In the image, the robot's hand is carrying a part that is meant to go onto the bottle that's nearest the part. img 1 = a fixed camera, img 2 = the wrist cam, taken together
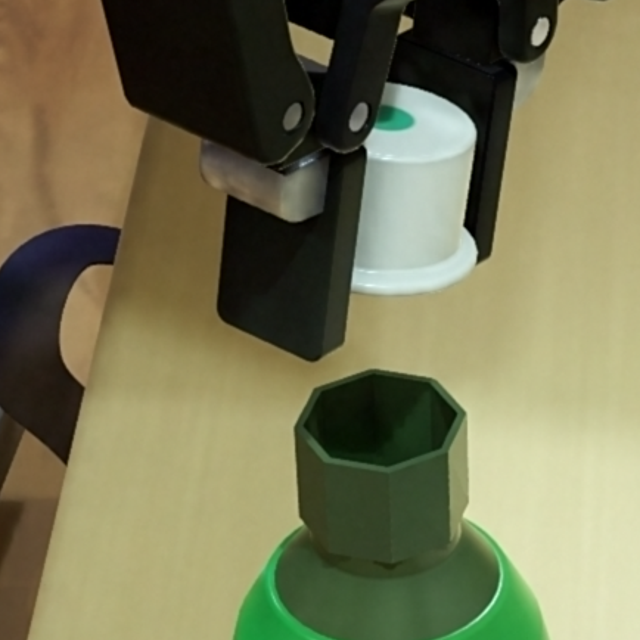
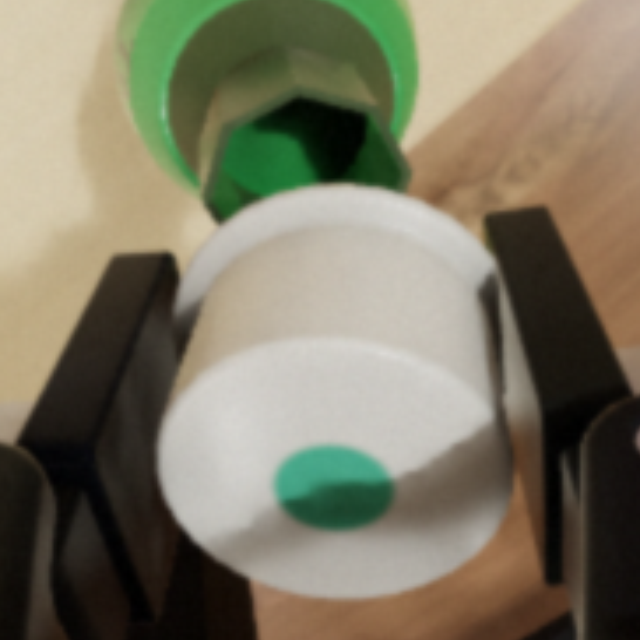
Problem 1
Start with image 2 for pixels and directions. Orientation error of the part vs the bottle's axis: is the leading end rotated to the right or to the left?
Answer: Right
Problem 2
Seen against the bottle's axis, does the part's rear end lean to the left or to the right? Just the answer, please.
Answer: Left
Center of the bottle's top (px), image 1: (380, 419)
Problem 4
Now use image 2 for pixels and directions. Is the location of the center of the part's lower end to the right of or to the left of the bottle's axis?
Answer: Left
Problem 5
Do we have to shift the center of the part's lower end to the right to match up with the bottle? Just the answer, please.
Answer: Yes
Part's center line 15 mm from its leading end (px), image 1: (377, 164)
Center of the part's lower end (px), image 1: (366, 247)
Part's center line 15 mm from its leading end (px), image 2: (337, 427)
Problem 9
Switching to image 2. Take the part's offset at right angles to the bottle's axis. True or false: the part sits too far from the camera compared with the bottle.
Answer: True
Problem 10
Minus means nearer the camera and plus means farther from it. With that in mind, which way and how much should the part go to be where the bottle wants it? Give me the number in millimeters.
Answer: -2.1 mm
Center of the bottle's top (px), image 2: (308, 187)
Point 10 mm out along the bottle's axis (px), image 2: (318, 219)
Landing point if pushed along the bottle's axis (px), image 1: (372, 412)
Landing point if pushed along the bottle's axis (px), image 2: (304, 202)
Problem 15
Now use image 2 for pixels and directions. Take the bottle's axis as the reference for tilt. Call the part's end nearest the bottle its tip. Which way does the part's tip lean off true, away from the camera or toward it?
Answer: Away
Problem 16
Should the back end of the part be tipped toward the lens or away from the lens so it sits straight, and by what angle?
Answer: Away from the lens, 4°
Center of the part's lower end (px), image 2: (345, 338)
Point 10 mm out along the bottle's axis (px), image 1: (378, 372)
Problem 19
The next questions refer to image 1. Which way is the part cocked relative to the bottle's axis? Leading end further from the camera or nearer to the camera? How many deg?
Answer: 8° nearer
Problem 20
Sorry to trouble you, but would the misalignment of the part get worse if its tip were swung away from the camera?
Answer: No
